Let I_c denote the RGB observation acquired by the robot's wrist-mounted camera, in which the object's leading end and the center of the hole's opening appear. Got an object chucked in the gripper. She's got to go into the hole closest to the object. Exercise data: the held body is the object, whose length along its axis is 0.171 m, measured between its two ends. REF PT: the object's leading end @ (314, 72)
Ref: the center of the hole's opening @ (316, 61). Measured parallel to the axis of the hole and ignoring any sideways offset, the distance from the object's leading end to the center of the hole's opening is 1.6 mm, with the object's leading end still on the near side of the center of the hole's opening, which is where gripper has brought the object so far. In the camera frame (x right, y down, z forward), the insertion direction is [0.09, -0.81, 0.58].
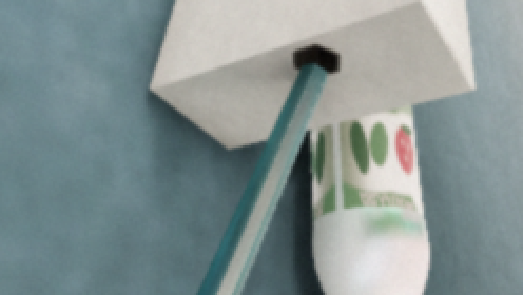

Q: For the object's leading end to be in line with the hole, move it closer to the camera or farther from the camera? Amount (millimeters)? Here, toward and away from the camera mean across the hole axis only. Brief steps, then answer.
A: Leading end at (314, 72), hole at (316, 61)
Gap along the axis ≈ 1.6 mm
Pushed straight in, it lands at (315, 67)
Its miss has a component of 6.2 px farther from the camera
Scale that way ≈ 2.51 px/mm
Offset = 6.2 / 2.51 = 2.5 mm
Final answer: 2.5 mm closer
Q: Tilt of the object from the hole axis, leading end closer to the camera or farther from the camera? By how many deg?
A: 5 degrees farther
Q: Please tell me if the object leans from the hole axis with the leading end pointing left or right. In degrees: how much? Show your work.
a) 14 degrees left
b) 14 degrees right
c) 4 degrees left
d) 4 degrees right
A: Leading end at (314, 72)
50 mm back along its center line: (235, 255)
If it were straight, that would be at (296, 277)
The difference has a component of 61.3 px left
At about 5.22 px/mm, that's 61.3 / 5.22 = 11.7 mm
Its tail end leans asin(11.7 / 50) = 14° that way, so its leading end points right
Final answer: b
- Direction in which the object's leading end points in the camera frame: [0.31, -0.71, 0.63]
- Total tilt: 15 degrees
